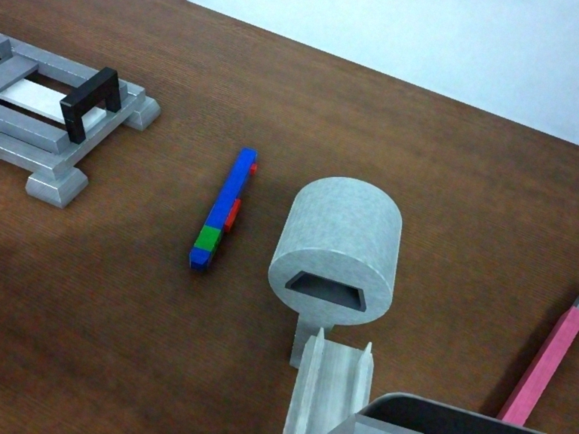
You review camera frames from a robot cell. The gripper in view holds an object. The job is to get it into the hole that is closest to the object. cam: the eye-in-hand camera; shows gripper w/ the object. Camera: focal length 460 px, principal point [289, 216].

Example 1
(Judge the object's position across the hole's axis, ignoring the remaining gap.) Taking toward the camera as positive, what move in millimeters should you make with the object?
8 mm
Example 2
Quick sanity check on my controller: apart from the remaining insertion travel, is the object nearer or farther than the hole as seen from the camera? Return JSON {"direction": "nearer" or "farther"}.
{"direction": "farther"}
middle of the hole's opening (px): [327, 290]
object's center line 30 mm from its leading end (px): [329, 410]
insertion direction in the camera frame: [0.26, -0.70, 0.66]
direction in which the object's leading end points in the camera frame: [0.25, -0.71, 0.66]
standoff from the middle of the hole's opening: 17 mm
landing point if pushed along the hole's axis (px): [350, 306]
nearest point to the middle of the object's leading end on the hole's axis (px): [319, 324]
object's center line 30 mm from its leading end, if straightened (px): [329, 409]
